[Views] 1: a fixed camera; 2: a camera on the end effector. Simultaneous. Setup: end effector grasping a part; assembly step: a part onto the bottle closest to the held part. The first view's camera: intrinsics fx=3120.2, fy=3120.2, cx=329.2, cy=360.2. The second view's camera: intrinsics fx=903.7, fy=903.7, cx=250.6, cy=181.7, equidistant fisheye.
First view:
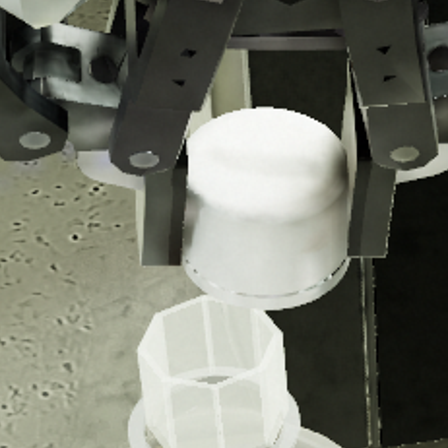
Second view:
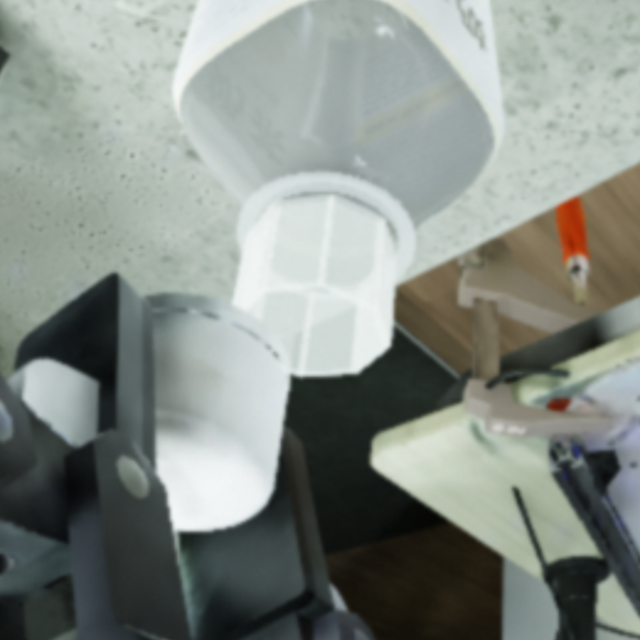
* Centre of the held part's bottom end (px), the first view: (265, 252)
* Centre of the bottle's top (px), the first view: (210, 340)
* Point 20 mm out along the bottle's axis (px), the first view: (202, 256)
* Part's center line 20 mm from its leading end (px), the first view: (264, 169)
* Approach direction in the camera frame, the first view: [0.05, 0.74, 0.67]
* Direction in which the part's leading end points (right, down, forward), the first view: [-0.01, 0.72, 0.70]
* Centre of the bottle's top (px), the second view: (310, 332)
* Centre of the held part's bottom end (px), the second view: (192, 360)
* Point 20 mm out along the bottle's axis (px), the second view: (294, 439)
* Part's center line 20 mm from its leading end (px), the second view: (166, 467)
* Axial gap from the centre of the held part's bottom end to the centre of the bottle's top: 8.7 mm
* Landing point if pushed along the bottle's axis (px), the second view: (202, 317)
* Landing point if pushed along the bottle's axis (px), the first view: (267, 288)
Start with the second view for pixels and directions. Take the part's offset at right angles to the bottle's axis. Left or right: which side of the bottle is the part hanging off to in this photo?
left
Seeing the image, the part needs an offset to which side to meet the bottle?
The right
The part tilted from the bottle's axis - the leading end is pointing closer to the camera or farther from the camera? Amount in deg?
Farther, 4 degrees
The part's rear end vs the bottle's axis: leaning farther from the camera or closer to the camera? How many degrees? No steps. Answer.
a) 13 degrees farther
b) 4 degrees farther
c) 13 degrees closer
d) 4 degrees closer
d
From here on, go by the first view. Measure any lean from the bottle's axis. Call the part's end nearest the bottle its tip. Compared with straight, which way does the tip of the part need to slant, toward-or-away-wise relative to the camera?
Toward the camera
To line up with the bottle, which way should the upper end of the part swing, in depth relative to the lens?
Away from the lens
